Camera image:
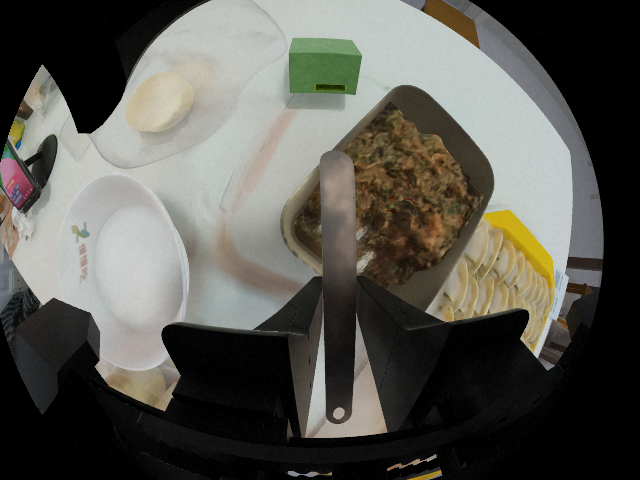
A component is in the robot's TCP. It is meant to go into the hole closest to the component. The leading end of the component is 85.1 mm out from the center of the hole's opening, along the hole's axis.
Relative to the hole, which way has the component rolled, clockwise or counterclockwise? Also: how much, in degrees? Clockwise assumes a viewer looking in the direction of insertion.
7° clockwise
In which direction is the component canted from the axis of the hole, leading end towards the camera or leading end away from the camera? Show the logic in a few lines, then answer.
If it were straight, the component would be seen about 42° from end-on
It's seen about 48° from end-on
Its back end leans 48 - 42 = 6° away from the camera, so its leading end points towards the camera
Final answer: towards
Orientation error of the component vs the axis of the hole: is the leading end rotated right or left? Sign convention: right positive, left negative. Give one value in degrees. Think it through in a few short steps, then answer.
Leading end at (336, 150)
50 mm back along its center line: (338, 224)
If it were straight, that would be at (344, 219)
The difference has a component of 6.4 px left
At about 2.0 px/mm, that's 6.4 / 2.0 = 3.2 mm
Its back end leans asin(3.2 / 50) = 4° that way, so its leading end points right
Final answer: 4
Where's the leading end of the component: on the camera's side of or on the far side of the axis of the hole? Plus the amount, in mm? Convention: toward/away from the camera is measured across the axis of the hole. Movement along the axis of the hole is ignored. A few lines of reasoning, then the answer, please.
Leading end at (336, 150), hole at (330, 87)
Gap along the axis ≈ 85.1 mm
Pushed straight in, it lands at (327, 90)
Its miss has a component of 2.8 px away from the camera
Scale that way ≈ 0.96 px/mm
Offset = 2.8 / 0.96 = 2.9 mm
Final answer: 2.9 mm to the far side
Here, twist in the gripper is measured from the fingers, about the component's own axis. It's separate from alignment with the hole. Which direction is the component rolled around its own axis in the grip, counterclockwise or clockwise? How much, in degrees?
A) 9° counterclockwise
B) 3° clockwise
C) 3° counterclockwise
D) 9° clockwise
D
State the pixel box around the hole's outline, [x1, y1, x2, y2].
[315, 84, 345, 91]
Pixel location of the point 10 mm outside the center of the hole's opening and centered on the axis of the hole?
(331, 92)
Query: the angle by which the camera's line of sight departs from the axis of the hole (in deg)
26
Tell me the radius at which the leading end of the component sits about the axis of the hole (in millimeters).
3.9
